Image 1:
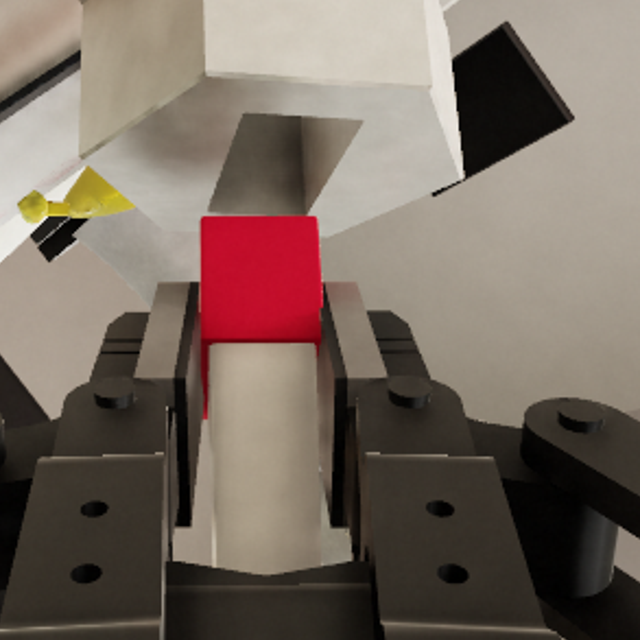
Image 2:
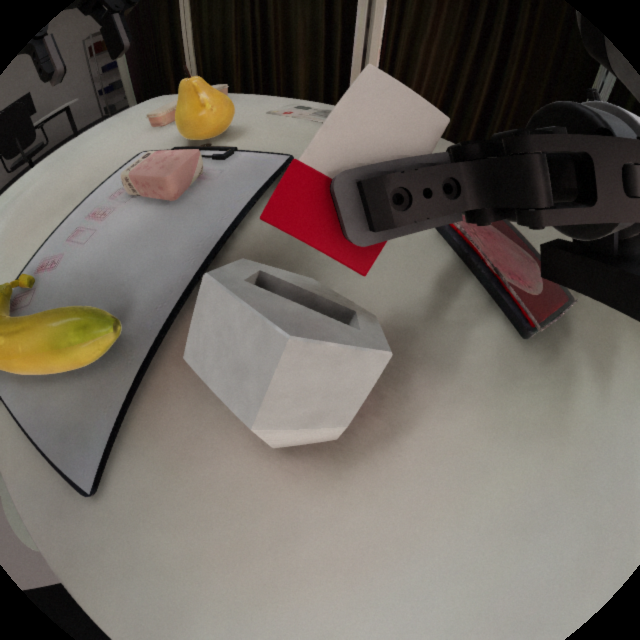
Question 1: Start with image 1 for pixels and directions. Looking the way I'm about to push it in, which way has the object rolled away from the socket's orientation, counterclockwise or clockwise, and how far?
Counterclockwise, 8°.

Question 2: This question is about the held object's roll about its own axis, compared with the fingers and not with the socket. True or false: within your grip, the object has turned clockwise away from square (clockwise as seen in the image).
True

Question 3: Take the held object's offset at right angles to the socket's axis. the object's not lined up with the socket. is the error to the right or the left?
to the left

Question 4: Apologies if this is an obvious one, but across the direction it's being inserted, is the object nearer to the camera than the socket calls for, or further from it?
further

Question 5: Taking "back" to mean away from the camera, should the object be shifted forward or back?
forward

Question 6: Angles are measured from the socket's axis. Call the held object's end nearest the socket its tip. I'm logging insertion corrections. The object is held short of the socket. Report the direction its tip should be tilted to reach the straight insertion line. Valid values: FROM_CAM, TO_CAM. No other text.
TO_CAM
